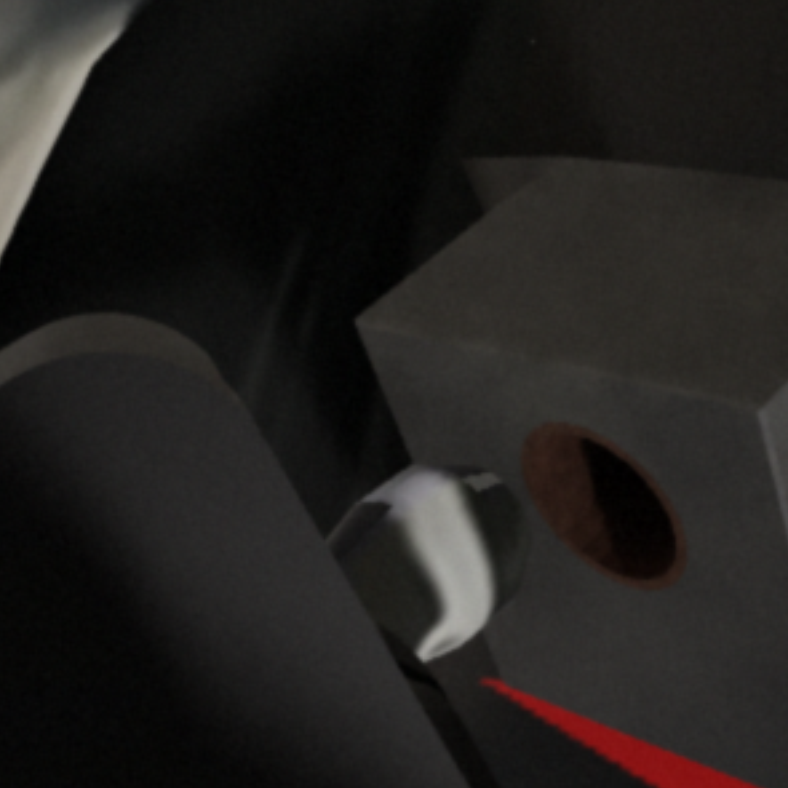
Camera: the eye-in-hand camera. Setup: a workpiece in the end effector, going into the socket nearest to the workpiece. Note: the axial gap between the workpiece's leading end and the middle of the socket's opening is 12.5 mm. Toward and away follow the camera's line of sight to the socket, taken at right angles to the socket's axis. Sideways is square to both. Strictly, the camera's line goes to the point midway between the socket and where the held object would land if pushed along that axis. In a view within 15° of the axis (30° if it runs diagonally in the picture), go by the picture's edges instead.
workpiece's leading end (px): [486, 514]
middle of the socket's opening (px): [602, 508]
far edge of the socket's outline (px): [567, 539]
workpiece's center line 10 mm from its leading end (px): [429, 558]
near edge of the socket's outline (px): [639, 474]
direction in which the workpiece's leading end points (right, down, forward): [0.68, -0.53, 0.50]
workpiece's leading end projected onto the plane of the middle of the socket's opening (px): [552, 452]
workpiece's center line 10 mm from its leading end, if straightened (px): [431, 566]
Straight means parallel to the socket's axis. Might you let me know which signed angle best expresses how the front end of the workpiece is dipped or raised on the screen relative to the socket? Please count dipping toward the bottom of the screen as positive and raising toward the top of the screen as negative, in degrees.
+4°
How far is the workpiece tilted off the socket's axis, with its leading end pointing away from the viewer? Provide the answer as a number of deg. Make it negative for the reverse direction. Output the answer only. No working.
6
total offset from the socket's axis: 0.0091 m
